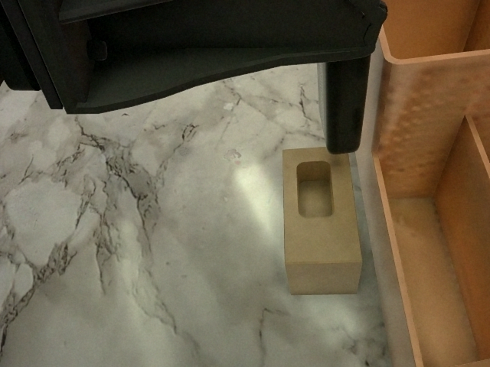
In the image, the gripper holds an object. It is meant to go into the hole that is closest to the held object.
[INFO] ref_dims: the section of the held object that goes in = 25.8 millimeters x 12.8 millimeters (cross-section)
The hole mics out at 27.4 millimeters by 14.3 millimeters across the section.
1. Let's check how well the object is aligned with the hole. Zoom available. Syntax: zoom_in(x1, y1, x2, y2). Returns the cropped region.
zoom_in(170, 30, 450, 310)
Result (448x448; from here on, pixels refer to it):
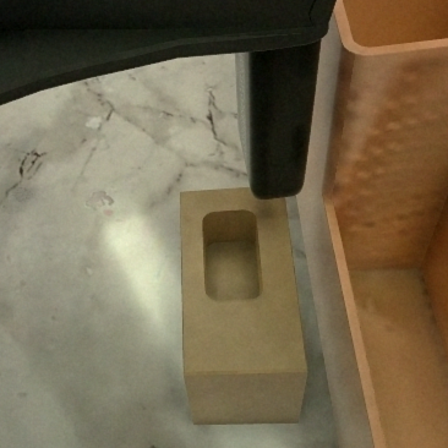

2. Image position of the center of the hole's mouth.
(231, 253)

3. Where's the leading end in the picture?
(269, 163)

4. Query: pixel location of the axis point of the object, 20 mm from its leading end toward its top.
(271, 103)

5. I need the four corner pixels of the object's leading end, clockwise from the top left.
(237, 131), (285, 124), (304, 198), (252, 205)

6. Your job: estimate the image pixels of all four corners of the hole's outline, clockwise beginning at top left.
(201, 212), (255, 208), (264, 298), (205, 301)

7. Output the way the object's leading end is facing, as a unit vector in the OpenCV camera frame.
[0.16, 0.56, 0.81]

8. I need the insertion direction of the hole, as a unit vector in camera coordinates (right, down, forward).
[0.16, 0.55, 0.82]

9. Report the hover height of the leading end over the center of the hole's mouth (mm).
17.4

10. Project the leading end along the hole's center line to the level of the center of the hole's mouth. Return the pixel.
(267, 206)

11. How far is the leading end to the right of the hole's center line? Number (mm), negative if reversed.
9.3

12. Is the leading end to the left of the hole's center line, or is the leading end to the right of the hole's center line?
right

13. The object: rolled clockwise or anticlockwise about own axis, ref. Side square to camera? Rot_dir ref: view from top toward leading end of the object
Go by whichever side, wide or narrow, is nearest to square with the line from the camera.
anticlockwise

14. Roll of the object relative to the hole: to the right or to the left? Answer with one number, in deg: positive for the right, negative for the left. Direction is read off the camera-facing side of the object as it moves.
5

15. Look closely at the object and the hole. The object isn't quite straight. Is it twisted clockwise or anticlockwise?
anticlockwise

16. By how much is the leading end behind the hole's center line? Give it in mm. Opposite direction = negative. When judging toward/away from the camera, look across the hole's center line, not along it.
15.0
